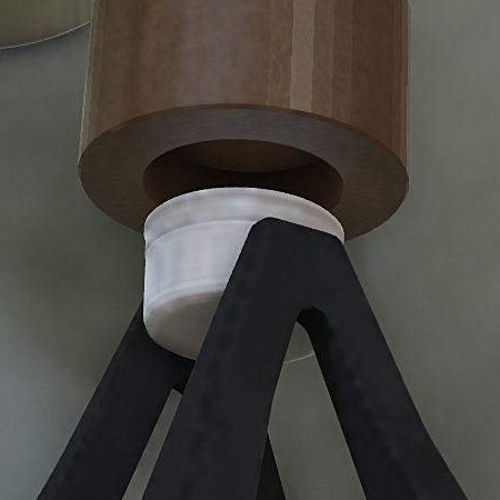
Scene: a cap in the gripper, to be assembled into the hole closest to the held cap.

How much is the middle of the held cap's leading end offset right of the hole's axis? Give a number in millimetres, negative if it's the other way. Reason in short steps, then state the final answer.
Leading end at (244, 230), hole at (243, 185)
Gap along the axis ≈ 8.0 mm
Pushed straight in, it lands at (246, 185)
Its miss has a component of 3.2 px right
Scale that way ≈ 6.29 px/mm
Offset = 3.2 / 6.29 = 0.5 mm
Final answer: 0.5

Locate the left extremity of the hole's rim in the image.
(142, 180)

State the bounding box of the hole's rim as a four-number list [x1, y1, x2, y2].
[142, 139, 344, 228]

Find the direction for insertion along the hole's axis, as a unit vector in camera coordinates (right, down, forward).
[0.03, -0.89, 0.45]

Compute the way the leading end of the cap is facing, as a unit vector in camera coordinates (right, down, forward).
[0.03, -0.89, 0.45]
